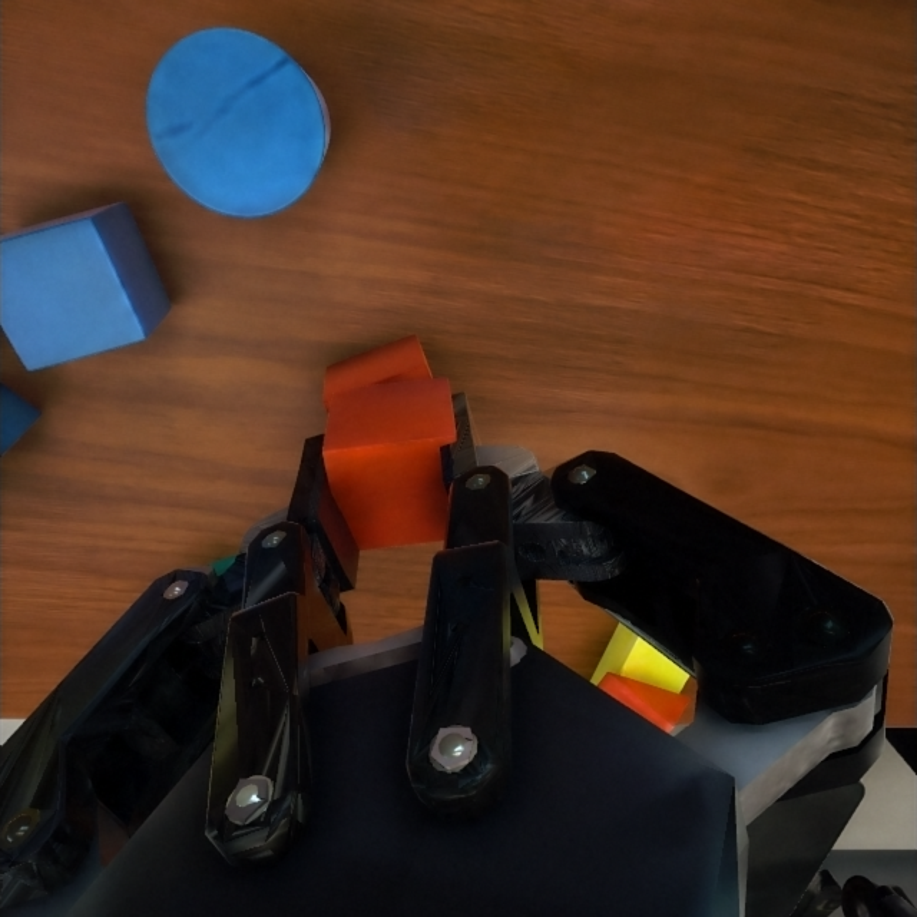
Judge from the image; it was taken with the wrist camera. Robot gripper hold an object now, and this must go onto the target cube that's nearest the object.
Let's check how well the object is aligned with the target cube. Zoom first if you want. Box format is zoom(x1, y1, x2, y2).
zoom(220, 280, 500, 560)
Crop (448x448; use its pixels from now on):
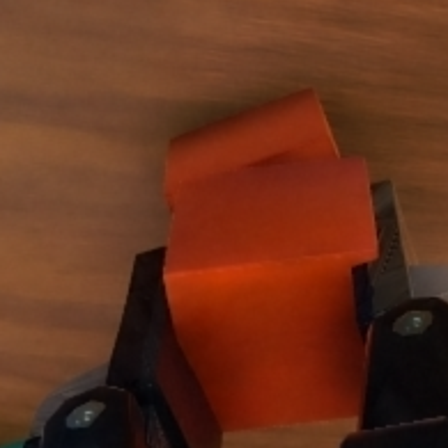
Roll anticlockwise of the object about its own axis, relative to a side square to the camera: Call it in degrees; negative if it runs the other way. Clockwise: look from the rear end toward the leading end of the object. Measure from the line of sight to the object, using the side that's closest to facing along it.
+7
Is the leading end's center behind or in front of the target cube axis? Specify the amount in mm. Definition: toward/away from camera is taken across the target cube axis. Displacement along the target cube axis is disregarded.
1.3 mm in front
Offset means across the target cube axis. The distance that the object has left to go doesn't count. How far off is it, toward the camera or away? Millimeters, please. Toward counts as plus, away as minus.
+1.3 mm
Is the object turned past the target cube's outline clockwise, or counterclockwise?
clockwise
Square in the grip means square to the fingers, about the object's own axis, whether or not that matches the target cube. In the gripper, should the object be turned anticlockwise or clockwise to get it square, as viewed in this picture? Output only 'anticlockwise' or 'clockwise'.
anticlockwise
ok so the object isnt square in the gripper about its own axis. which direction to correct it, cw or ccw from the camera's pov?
ccw
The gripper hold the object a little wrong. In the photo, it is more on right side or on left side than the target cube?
Right side
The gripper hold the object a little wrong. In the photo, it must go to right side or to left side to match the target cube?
Left side
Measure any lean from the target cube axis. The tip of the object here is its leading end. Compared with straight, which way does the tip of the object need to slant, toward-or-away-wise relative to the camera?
Away from the camera
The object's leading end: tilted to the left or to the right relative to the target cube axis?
right
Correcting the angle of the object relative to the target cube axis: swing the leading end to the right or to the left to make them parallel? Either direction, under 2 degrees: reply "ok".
left
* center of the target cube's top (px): (278, 243)
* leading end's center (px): (284, 242)
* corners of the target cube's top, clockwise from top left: (160, 195), (330, 133), (387, 287), (229, 344)
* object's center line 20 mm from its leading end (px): (284, 310)
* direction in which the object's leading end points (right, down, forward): [-0.08, -0.54, 0.84]
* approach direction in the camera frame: [-0.15, -0.45, 0.88]
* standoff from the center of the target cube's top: 2.8 mm
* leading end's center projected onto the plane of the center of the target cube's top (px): (283, 235)
